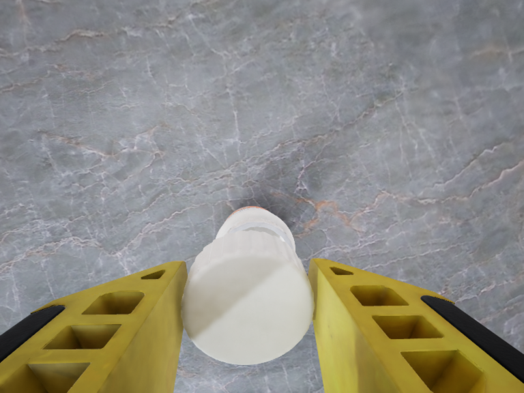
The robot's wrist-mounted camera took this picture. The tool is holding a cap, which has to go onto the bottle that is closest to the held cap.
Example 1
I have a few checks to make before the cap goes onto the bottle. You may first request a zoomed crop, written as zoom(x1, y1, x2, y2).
zoom(160, 180, 360, 380)
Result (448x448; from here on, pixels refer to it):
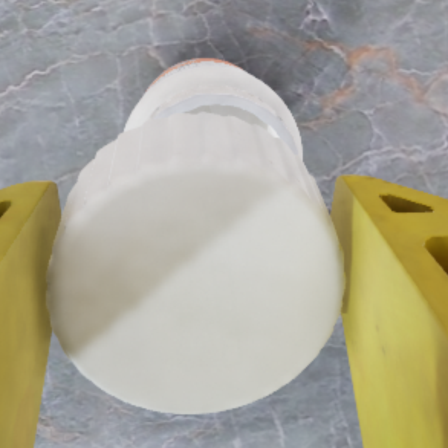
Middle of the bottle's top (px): (216, 181)
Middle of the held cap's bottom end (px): (195, 234)
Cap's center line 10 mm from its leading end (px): (197, 273)
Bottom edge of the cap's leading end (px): (194, 344)
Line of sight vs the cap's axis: 33°
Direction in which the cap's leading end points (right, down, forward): [-0.08, -0.26, 0.96]
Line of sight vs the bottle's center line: 14°
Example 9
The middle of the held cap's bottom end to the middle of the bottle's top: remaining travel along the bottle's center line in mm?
Can't tell exactly from nearly end-on: about 16 to 30 mm. A side view would help.
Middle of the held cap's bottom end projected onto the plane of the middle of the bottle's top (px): (194, 192)
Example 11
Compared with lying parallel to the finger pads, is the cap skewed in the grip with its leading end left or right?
Left
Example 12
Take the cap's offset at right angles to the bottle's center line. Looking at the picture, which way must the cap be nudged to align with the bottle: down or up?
Up
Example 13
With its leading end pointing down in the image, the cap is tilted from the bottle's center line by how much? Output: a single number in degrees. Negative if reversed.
-15
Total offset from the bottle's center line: 4.9 mm
